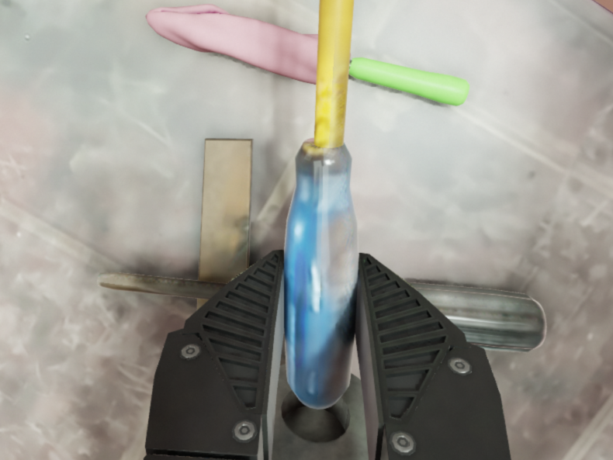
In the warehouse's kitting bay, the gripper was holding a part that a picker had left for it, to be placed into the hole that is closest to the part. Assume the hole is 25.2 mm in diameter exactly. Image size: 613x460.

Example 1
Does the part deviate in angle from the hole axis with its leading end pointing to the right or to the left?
Right
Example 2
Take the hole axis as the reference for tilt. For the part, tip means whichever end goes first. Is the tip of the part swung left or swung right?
It's swung right.
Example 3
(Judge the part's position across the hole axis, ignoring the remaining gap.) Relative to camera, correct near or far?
Near
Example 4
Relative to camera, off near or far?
Far
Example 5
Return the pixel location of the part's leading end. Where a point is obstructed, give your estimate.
x=317, y=394
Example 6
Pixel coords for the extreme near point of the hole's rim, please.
x=311, y=442
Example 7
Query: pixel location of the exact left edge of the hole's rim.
x=281, y=404
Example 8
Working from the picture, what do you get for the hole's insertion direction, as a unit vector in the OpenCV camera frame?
[-0.06, 0.93, 0.37]
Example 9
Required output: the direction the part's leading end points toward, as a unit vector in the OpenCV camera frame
[0.01, 0.93, 0.36]
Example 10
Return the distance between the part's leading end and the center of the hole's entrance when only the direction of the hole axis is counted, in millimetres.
5.1 mm
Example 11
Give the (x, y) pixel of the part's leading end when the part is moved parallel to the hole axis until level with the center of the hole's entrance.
x=316, y=404
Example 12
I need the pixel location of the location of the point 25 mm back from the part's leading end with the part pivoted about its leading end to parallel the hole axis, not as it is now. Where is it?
x=324, y=340
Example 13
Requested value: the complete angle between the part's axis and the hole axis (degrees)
4 deg
